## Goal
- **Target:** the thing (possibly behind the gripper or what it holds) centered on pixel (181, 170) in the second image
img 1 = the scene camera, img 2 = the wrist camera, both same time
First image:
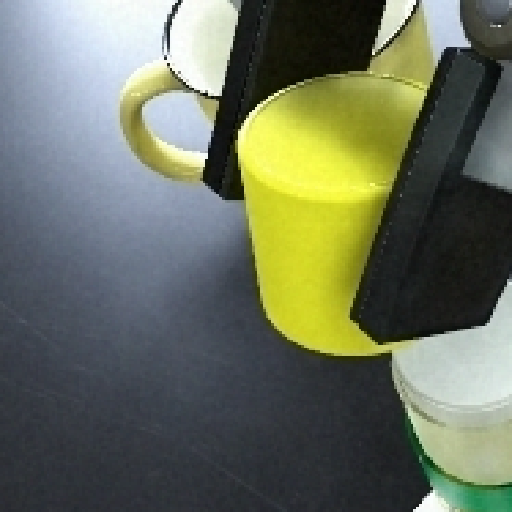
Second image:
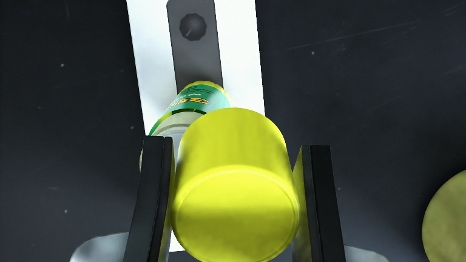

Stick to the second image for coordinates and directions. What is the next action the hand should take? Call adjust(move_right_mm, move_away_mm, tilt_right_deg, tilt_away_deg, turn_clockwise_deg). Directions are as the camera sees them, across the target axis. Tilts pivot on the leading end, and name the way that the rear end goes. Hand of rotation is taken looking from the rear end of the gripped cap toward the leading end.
adjust(-13.8, 10.1, -5, -15, 0)
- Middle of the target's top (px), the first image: [470, 338]
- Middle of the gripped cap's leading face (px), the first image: [357, 285]
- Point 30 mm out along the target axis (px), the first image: [438, 220]
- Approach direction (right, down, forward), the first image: [0.31, 0.53, 0.78]
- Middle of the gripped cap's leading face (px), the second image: [232, 155]
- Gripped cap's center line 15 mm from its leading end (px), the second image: [234, 186]
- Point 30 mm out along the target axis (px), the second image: [167, 206]
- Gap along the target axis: 0.0090 m
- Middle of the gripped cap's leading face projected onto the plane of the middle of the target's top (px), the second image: [232, 148]
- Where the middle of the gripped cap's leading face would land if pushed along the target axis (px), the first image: [370, 315]
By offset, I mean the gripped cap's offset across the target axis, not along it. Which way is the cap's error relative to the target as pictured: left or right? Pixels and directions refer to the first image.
Left
